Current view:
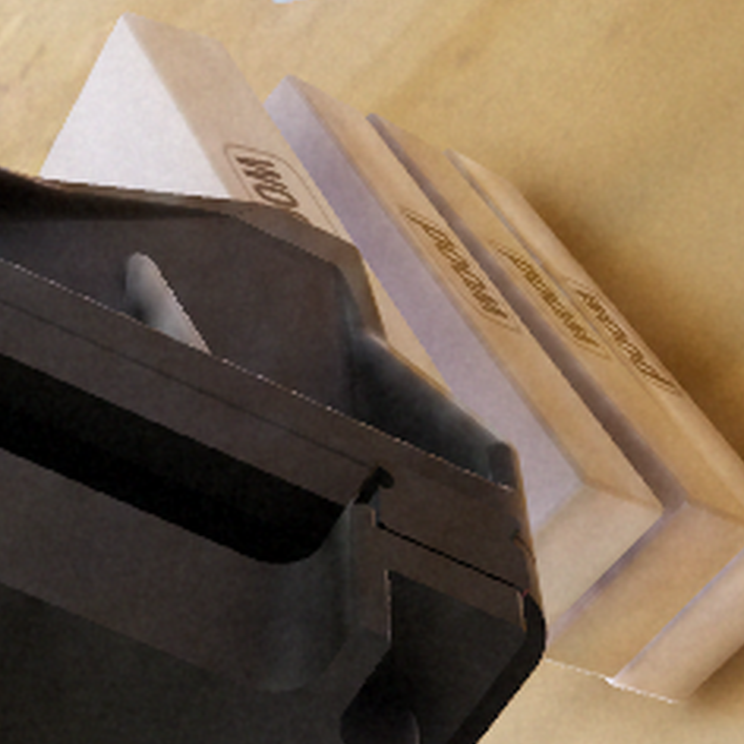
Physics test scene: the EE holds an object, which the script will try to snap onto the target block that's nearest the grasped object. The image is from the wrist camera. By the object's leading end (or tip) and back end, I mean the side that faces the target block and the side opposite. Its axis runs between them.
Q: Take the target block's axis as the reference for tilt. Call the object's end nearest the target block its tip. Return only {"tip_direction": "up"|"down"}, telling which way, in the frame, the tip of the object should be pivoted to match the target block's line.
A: {"tip_direction": "down"}

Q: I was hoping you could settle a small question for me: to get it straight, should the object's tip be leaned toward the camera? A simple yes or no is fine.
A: No
